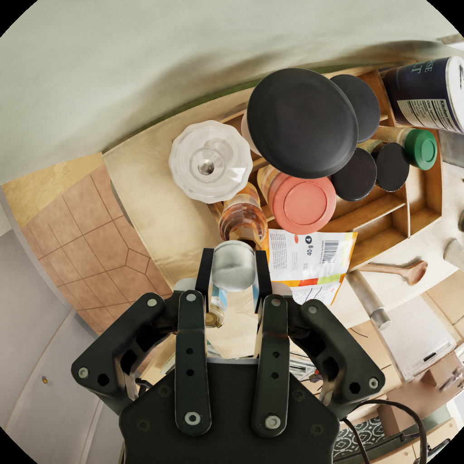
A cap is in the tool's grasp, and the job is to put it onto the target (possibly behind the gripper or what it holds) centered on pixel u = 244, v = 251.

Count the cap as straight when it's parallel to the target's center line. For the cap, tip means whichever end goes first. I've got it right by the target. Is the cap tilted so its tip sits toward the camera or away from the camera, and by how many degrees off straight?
Tip toward the camera, 7°
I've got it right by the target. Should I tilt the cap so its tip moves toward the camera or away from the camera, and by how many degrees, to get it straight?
Tip away from the camera, 7°
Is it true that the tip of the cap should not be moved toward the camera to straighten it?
Yes
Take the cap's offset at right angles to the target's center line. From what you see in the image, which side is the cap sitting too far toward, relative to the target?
The left
